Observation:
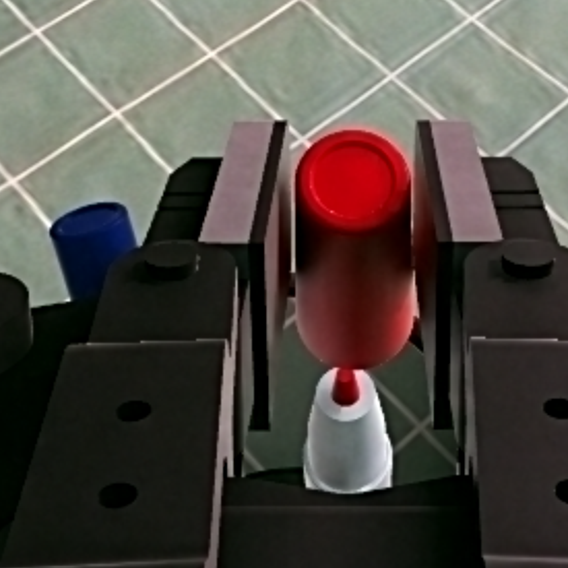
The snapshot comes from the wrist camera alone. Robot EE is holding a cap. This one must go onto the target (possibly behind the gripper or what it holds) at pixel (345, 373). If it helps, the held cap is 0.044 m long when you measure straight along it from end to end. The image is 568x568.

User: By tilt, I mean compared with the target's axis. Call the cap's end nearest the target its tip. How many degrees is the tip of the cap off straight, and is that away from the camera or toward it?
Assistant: 9.4°, away from the camera

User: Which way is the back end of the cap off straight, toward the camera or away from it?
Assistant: Toward the camera, by 9.4°.

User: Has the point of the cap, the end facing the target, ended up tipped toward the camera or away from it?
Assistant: Away from it

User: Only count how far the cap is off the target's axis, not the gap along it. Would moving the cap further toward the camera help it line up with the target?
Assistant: No

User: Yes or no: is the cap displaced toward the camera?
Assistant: Yes

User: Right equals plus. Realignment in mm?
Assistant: -2 mm

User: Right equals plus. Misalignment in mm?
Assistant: 2 mm

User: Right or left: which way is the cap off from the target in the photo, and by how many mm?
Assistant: Right, 2 mm
